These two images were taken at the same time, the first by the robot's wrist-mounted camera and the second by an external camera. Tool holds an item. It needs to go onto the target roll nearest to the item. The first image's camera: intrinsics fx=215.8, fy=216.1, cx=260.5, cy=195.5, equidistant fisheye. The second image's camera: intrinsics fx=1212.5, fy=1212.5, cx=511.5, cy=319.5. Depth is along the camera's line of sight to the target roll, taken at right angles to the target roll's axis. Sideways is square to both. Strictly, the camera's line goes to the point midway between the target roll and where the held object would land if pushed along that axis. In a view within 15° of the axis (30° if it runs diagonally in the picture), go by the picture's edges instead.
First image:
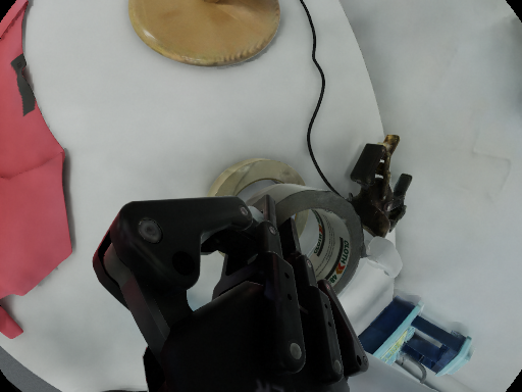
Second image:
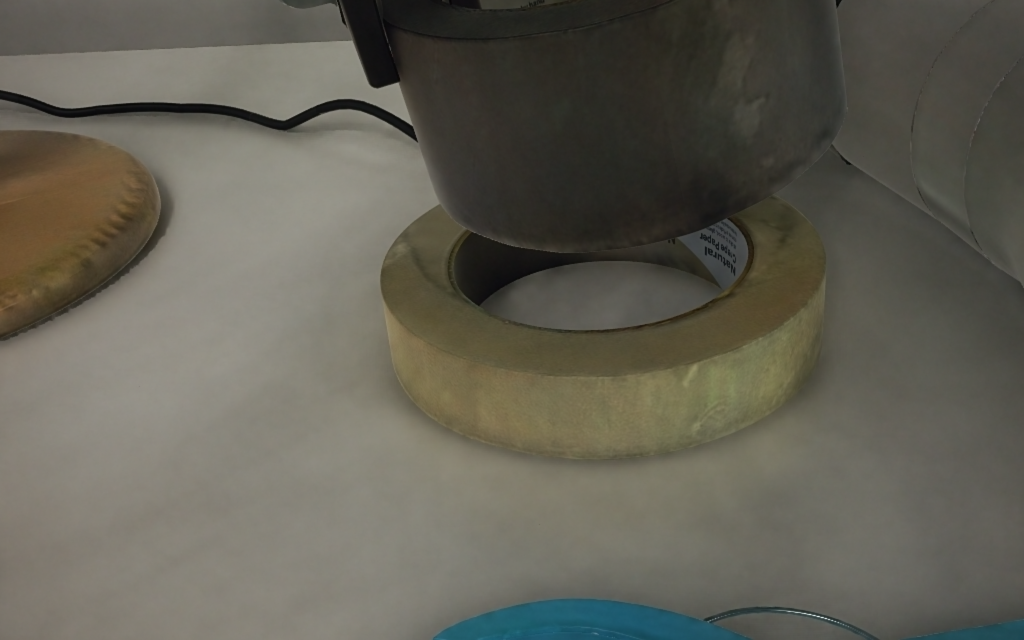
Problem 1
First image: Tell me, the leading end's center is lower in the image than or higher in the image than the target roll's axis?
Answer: lower

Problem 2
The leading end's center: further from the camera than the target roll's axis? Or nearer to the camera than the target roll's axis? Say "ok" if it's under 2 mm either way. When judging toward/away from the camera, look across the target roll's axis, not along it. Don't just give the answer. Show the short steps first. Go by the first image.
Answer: The first image: leading end at (283, 239), target roll at (264, 217)
The second image: leading end at (634, 136), target roll at (598, 251)
Let g be the gap along the axis, d the offset away from the first image's camera, and s the offset downward in the first image
s ≈ 7.0 mm
In the first image it looks 25.7 mm out along the axis: 0.56 g + 0.83 d - 0.02 s = 25.7
In the second image it looks 28.0 mm out along the axis: 0.88 g + 0.15 d - 0.44 s = 28.0
Solving: g = 33.9 mm, d = 8.3 mm
Final answer: further

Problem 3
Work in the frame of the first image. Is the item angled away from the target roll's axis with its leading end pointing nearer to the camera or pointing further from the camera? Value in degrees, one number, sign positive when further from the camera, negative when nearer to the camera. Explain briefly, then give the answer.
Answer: If it were straight, the item would be seen about 41° from end-on
It's seen about 30° from end-on
Its back end leans 41 - 30 = 11° nearer to the camera, so its leading end points further from the camera
Final answer: 11
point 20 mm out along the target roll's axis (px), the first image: (274, 223)
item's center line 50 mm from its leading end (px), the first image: (310, 260)
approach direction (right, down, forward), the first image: [-0.44, -0.23, 0.87]
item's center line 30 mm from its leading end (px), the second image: (609, 22)
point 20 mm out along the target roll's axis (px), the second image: (594, 182)
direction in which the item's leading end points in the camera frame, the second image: [0.25, 0.79, 0.55]
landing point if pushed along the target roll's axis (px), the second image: (638, 256)
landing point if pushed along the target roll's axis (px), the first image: (266, 226)

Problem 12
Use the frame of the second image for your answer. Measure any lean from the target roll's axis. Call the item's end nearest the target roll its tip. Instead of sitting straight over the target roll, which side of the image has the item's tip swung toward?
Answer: Right
